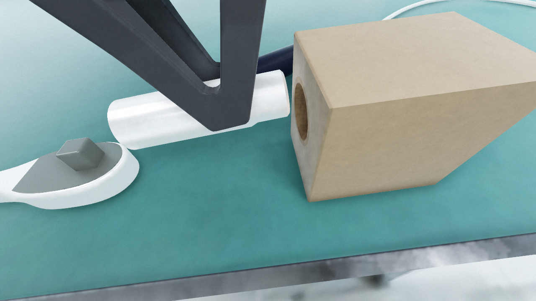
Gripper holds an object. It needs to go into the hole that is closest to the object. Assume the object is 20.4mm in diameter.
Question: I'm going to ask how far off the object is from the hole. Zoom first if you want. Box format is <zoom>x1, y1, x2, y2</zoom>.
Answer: <zoom>90, 0, 350, 260</zoom>
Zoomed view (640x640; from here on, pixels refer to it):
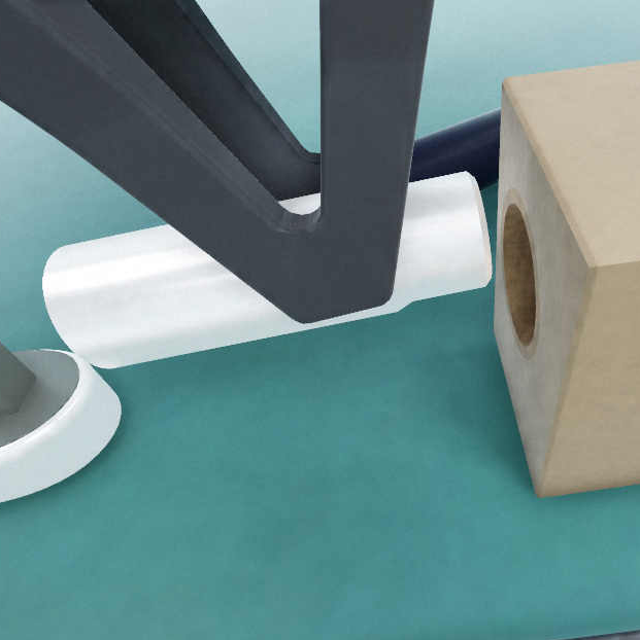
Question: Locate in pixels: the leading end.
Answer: (481, 229)
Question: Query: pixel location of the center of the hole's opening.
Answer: (517, 277)
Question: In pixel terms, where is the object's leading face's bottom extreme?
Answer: (490, 285)
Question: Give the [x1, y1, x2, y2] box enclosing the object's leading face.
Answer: [470, 169, 493, 285]
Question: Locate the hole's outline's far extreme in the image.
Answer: (504, 275)
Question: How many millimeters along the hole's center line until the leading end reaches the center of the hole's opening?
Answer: 4.1 mm
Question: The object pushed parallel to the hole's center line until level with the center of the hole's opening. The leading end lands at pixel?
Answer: (506, 226)
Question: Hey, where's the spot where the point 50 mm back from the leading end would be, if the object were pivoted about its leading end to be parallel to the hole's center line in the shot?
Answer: (169, 271)
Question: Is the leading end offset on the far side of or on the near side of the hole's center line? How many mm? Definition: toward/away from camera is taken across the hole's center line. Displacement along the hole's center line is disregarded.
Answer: far side, 4.8 mm
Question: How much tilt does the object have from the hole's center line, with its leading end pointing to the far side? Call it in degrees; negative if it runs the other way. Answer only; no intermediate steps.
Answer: -2
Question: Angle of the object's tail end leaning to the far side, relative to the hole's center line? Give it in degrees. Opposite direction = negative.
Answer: 2
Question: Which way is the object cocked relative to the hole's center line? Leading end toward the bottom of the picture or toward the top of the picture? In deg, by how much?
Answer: up, 4°
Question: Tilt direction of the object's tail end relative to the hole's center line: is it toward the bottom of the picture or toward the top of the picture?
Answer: down
